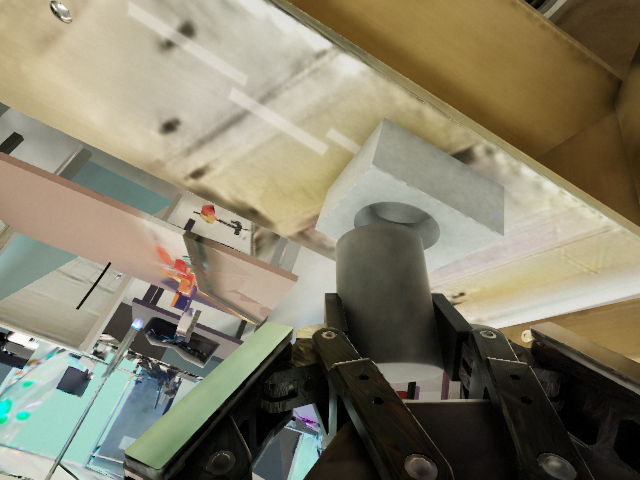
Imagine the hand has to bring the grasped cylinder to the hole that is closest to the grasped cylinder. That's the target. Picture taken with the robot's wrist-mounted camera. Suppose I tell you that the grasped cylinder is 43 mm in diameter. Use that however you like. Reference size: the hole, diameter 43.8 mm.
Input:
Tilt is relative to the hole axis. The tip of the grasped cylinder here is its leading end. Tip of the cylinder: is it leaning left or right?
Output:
Left.

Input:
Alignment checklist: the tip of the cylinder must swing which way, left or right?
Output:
right

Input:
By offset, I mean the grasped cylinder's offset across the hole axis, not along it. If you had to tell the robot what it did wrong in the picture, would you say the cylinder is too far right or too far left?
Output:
I'd say it's too far left.
